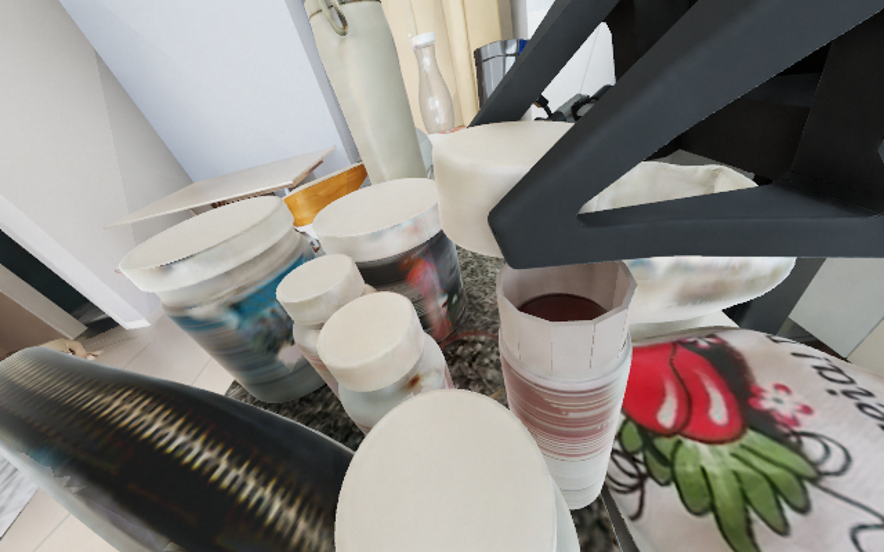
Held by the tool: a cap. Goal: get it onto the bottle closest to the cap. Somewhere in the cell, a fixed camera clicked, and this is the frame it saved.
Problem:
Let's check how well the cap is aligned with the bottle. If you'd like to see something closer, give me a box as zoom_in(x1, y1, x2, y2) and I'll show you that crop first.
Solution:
zoom_in(320, 40, 720, 440)
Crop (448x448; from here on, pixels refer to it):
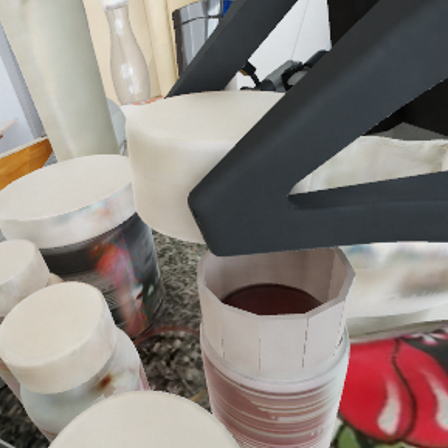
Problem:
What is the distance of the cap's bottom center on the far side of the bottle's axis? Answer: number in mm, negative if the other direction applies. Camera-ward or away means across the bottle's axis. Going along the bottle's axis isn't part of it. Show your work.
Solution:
Bottom at (214, 202), bottle at (269, 267)
Gap along the axis ≈ 12.9 mm
Pushed straight on, it lands at (219, 244)
Its miss has a component of 25.2 px further from the camera
Scale that way ≈ 2.35 px/mm
Offset = 25.2 / 2.35 = 10.7 mm
Answer: +10.7
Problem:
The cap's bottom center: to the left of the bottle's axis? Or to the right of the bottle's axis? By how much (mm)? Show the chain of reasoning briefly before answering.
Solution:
Bottom at (214, 202), bottle at (269, 267)
Gap along the axis ≈ 12.9 mm
Pushed straight on, it lands at (219, 244)
Its miss has a component of 48.7 px to the left
Scale that way ≈ 4.14 px/mm
Offset = 48.7 / 4.14 = 11.8 mm
Answer: left, 11.8 mm
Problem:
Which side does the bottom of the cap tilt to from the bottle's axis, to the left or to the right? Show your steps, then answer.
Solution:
Bottom at (214, 202)
20 mm back along its center line: (219, 117)
If it were straight, that would be at (206, 118)
The difference has a component of 13.0 px to the right
At about 4.89 px/mm, that's 13.0 / 4.89 = 2.7 mm
Its tail end leans asin(2.7 / 20) = 8° that way, so its bottom points to the left
Answer: left
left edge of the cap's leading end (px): (137, 201)
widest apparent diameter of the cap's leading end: 167 px
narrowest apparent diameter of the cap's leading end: 79 px
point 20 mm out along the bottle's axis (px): (270, 189)
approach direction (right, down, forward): [0.23, 0.78, 0.58]
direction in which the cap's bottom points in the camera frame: [0.10, 0.78, 0.62]
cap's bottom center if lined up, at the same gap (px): (269, 220)
